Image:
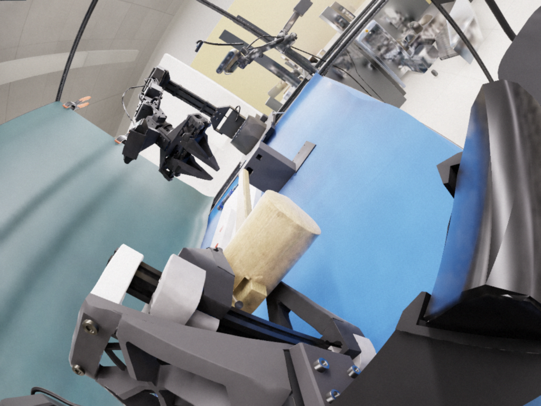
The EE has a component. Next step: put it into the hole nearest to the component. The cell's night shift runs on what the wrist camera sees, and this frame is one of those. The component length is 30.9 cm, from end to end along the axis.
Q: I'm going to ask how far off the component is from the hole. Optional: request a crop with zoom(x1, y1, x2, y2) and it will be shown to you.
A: zoom(200, 130, 300, 230)
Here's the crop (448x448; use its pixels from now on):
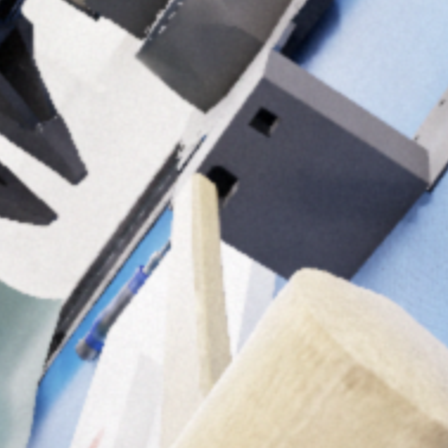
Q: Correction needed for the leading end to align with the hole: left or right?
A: Right
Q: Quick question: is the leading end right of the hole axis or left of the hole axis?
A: Left
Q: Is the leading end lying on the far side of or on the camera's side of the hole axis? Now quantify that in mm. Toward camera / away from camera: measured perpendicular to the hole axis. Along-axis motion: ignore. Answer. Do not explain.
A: 7.9 mm to the camera's side
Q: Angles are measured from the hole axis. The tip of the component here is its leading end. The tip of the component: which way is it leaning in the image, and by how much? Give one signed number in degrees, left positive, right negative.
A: 4.7°
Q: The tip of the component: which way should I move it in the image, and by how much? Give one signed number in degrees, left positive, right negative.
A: -4.7°
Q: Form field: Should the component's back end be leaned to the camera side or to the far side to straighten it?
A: The back end should be leaned 15.0° to the far side.
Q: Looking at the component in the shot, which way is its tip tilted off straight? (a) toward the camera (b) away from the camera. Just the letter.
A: b
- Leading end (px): [195, 196]
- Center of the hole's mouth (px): [217, 188]
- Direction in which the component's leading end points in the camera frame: [-0.10, -0.36, 0.93]
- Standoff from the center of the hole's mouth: 25.8 mm
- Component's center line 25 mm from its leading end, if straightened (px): [185, 228]
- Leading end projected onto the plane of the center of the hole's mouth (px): [205, 166]
